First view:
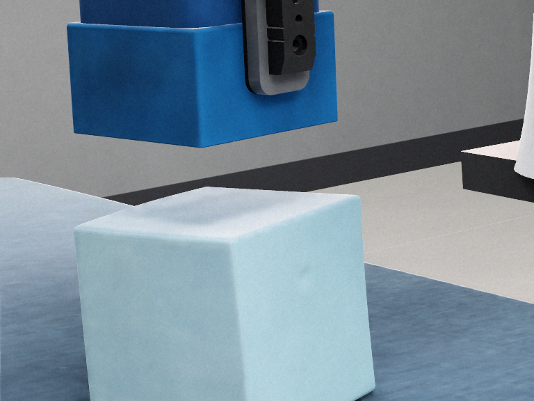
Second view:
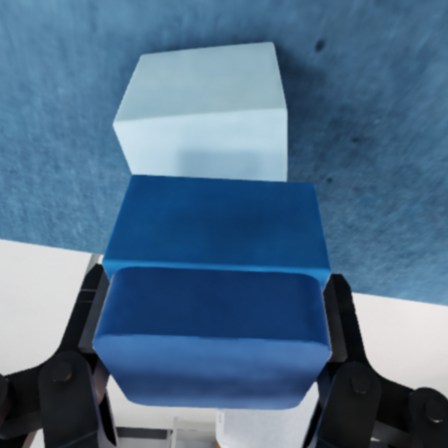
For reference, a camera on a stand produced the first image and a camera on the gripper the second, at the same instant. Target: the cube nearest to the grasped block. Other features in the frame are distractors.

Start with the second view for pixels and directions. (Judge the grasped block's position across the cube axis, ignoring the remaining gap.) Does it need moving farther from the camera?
No.

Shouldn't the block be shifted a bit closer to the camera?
Yes

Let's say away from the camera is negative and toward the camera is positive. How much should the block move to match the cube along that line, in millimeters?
+2.8 mm

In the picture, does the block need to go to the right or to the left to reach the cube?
It needs to go to the left.

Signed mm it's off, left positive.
-4.8 mm

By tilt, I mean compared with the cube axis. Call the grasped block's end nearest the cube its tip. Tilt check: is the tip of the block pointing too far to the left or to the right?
right

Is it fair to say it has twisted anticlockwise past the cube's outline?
No
